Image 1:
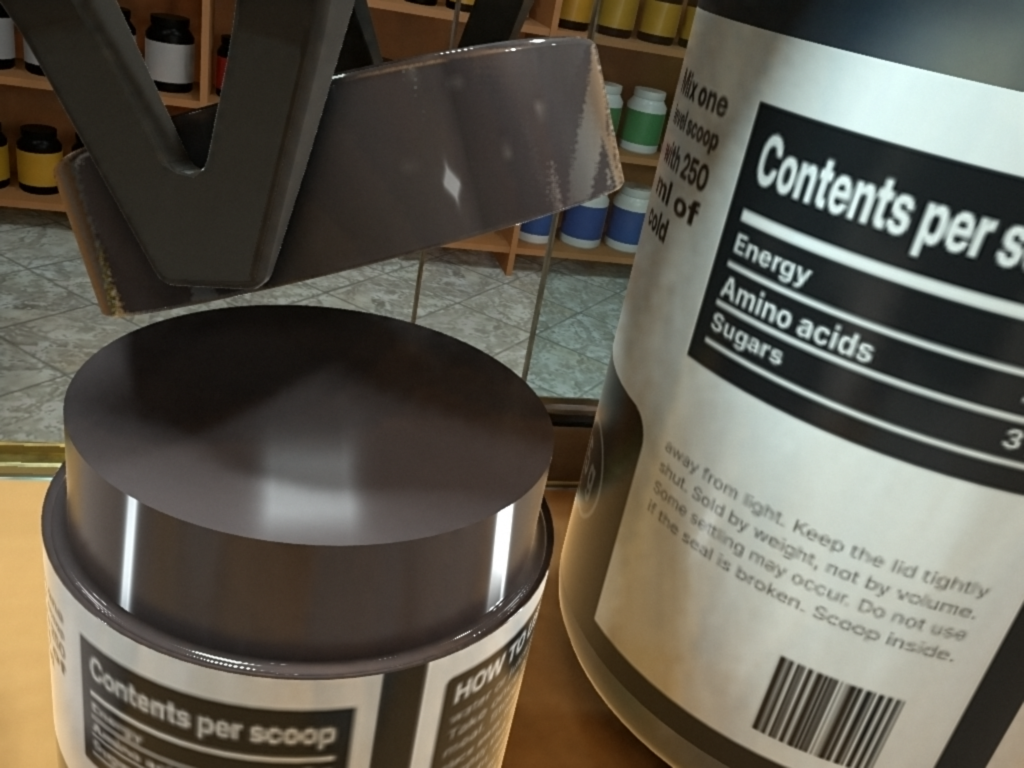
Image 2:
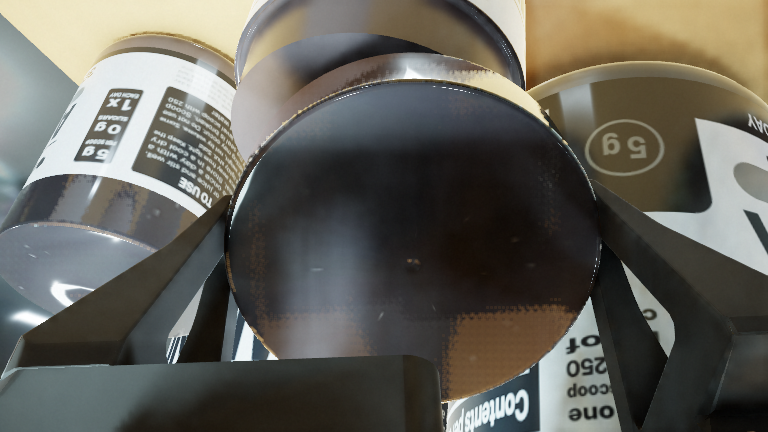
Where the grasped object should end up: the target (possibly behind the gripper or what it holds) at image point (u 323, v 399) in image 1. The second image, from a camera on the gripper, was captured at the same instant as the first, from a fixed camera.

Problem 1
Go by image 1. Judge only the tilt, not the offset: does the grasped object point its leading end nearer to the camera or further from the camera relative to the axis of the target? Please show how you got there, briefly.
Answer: If it were straight, the grasped object would be seen about 71° from end-on
It's seen about 87° from end-on
Its back end leans 87 - 71 = 16° further from the camera, so its leading end points nearer to the camera
Final answer: nearer
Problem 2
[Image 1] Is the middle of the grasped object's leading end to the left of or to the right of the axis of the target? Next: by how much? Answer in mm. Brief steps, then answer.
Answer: Leading end at x=371, y=244, target at x=323, y=399
Gap along the axis ≈ 25.2 mm
Pushed straight on, it lands at x=357, y=369
Its miss has a component of 29.7 px to the right
Scale that way ≈ 5.51 px/mm
Offset = 29.7 / 5.51 = 5.4 mm
Final answer: right, 5.4 mm
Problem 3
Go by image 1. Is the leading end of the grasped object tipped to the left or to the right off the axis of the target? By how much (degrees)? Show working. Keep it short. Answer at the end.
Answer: Leading end at x=371, y=244
20 mm back along its center line: x=340, y=132
If it were straight, that would be at x=383, y=132
The difference has a component of 43.4 px to the left
At about 5.93 px/mm, that's 43.4 / 5.93 = 7.3 mm
Its back end leans asin(7.3 / 20) = 21° that way, so its leading end points to the right
Final answer: right, 21 degrees
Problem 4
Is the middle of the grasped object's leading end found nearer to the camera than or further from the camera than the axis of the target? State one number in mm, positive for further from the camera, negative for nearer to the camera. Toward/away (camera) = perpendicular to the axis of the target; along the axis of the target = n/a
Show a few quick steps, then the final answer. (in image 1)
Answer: Image 1: leading end at x=371, y=244, target at x=323, y=399
Image 2: leading end at x=409, y=218, target at x=369, y=146
Let g be the gap along the axis, d the offset away from image 1's camera, and s the offset to the right in image 1
s ≈ 5.4 mm
In image 1 it looks 28.4 mm out along the axis: 0.88 g + 0.48 d - 0.01 s = 28.4
In image 2 it looks 14.2 mm across the axis (right is positive): 0.88 d + 0.48 s = 14.2
Solving: g = 25.1 mm, d = 13.2 mm
Final answer: +13.2
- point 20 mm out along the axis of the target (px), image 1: x=333, y=295
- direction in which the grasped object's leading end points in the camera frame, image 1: [0.23, 0.94, 0.24]
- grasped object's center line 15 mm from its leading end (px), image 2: x=411, y=246
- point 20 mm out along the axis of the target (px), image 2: x=360, y=198
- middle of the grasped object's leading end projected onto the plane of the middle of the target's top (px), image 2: x=417, y=151
